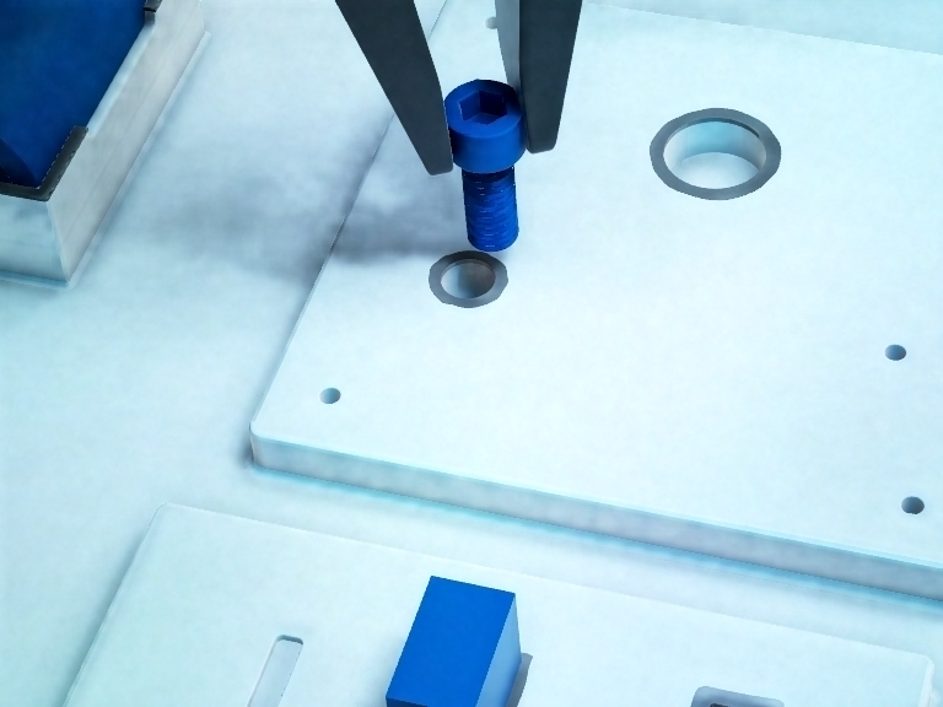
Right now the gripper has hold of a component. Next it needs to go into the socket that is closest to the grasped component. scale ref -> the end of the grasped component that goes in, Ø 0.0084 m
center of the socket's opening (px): [468, 278]
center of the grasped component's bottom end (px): [493, 235]
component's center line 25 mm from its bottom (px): [484, 125]
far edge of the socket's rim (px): [466, 259]
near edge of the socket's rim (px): [469, 298]
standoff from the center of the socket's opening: 5 mm
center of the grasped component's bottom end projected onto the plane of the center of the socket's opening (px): [495, 258]
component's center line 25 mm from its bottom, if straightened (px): [484, 119]

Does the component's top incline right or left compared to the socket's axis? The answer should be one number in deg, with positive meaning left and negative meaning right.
+0.3

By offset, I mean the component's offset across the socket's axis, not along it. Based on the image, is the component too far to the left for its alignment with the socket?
No

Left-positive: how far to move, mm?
5 mm

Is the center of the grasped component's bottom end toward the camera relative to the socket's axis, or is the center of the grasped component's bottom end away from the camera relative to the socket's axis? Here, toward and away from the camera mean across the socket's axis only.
away

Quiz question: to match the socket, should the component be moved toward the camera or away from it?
Toward it

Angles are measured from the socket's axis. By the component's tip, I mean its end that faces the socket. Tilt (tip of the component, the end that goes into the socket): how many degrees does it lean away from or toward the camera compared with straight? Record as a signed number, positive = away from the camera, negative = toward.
2.6°
